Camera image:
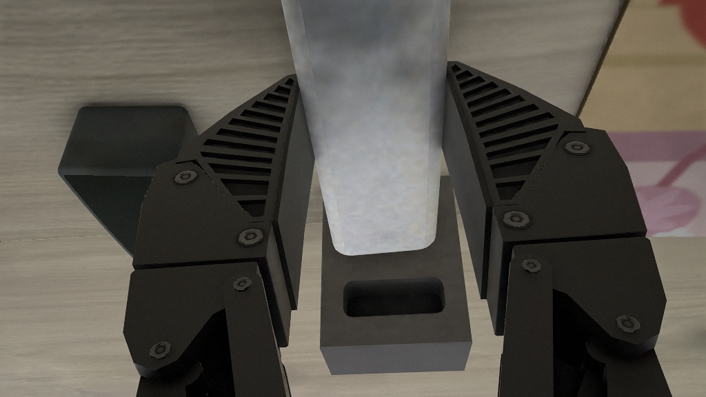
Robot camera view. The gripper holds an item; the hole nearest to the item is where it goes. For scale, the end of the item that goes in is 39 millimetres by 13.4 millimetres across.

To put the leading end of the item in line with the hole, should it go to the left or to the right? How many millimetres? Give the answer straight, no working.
right, 2 mm
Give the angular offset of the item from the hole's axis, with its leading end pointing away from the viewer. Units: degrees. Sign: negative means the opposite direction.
-5
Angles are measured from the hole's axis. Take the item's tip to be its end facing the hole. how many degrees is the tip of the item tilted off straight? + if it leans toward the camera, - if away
+5°
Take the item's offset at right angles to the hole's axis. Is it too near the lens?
No
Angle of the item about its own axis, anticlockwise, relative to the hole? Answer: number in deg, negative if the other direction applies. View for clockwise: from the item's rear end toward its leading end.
2
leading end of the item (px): [383, 242]
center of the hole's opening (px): [393, 296]
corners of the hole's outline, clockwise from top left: [343, 281], [442, 276], [446, 313], [343, 317]
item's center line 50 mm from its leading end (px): [377, 157]
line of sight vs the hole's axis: 22 degrees
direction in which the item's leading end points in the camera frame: [0.08, 0.60, 0.80]
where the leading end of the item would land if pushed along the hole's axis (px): [385, 265]
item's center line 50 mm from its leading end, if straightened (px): [377, 167]
